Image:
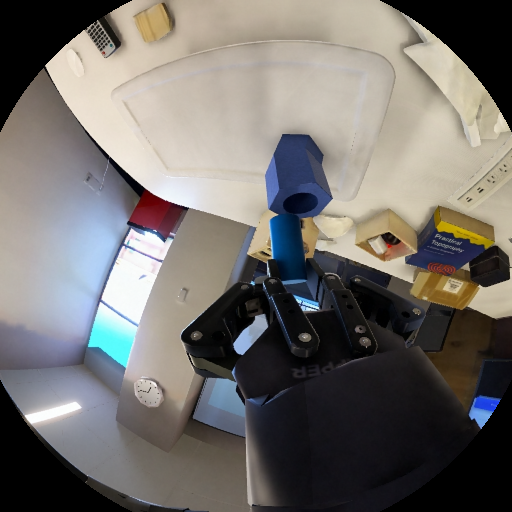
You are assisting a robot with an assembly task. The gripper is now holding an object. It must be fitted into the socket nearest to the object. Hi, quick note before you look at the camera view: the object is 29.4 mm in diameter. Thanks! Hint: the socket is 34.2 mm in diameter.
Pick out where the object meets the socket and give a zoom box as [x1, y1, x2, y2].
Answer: [220, 150, 350, 280]
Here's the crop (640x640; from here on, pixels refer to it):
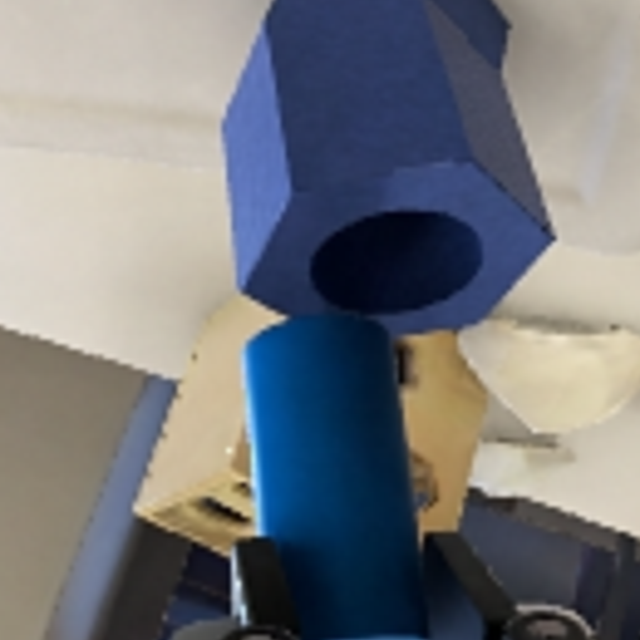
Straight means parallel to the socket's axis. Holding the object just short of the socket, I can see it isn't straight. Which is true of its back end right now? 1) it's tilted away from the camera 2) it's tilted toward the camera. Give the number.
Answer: 1
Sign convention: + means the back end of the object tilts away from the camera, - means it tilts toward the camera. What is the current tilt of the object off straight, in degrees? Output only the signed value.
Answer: +6
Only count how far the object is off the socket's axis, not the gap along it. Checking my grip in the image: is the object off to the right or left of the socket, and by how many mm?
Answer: Left, 18 mm
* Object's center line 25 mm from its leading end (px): (331, 468)
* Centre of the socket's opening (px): (397, 265)
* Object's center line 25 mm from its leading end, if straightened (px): (332, 463)
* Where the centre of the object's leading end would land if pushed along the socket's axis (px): (311, 299)
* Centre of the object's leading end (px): (317, 346)
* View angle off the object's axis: 65 degrees
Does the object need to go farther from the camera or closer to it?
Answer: Closer to the camera, by 7 mm.
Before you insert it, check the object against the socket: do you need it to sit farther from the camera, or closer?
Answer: Closer
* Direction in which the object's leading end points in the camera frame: [-0.05, -0.96, 0.26]
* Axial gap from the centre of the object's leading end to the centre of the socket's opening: 11 mm
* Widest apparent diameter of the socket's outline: 176 px
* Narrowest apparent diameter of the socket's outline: 102 px
